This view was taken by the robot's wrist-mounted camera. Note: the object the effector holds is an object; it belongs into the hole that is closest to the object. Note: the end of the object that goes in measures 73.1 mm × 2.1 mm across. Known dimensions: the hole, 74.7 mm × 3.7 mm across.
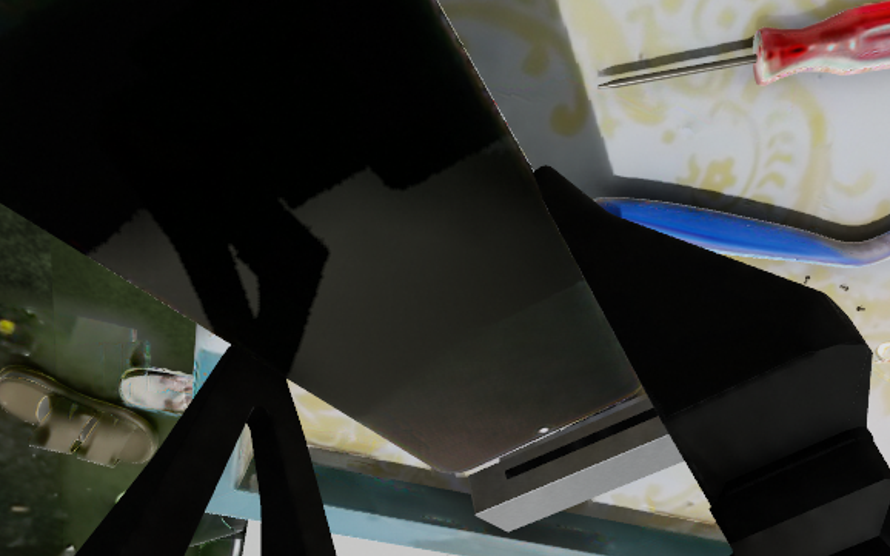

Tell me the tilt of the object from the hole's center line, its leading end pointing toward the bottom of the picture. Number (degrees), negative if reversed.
1
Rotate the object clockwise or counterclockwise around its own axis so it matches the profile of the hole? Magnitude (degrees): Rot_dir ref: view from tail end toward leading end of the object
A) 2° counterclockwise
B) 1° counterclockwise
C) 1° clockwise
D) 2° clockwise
D
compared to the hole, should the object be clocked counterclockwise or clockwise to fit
clockwise
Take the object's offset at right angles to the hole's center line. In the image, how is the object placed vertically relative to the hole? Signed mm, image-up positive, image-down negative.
-9 mm
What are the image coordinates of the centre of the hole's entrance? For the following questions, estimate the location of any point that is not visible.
(596, 437)
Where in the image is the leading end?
(548, 432)
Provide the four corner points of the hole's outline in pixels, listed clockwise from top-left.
(504, 470), (691, 391), (695, 400), (506, 479)
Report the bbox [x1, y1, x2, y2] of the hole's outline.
[504, 391, 695, 479]
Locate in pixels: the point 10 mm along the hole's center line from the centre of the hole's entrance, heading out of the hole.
(587, 427)
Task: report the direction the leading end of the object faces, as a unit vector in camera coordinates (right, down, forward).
[0.39, 0.47, 0.79]
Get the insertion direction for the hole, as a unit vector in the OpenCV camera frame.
[0.40, 0.44, 0.80]
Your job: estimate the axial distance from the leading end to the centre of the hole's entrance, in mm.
32 mm
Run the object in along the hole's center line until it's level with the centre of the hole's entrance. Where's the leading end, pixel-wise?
(581, 462)
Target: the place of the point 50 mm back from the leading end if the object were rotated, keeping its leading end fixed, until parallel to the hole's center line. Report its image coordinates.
(474, 365)
